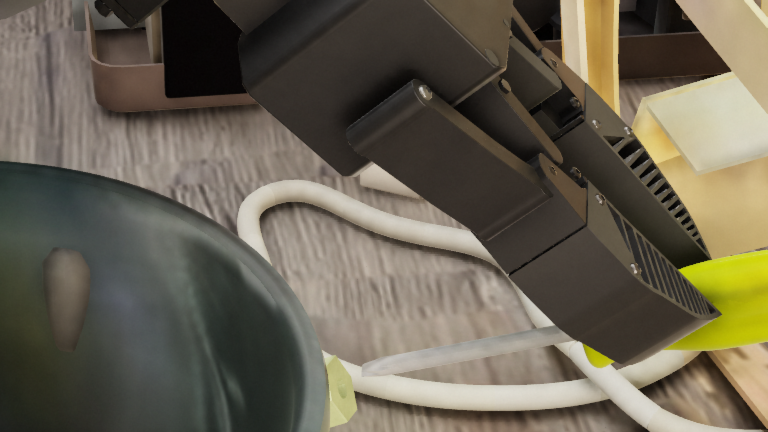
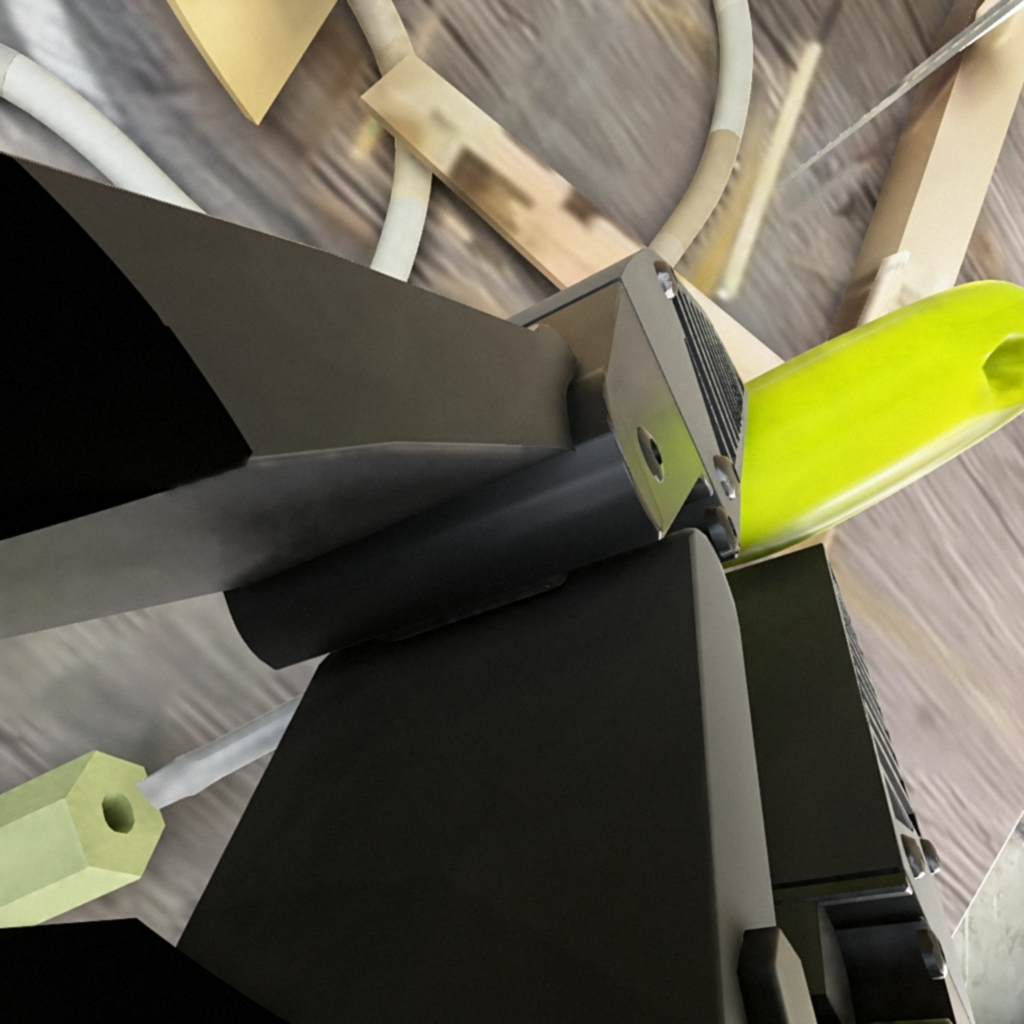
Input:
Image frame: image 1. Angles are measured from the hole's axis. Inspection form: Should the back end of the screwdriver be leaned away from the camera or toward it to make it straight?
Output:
The back end should be leaned 5° toward the camera.

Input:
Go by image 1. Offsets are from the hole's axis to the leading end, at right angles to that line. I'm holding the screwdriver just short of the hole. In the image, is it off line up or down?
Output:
up

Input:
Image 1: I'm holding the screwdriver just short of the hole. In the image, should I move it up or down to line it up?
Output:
down

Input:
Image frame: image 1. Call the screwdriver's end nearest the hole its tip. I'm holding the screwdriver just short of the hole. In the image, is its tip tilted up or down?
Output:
Up
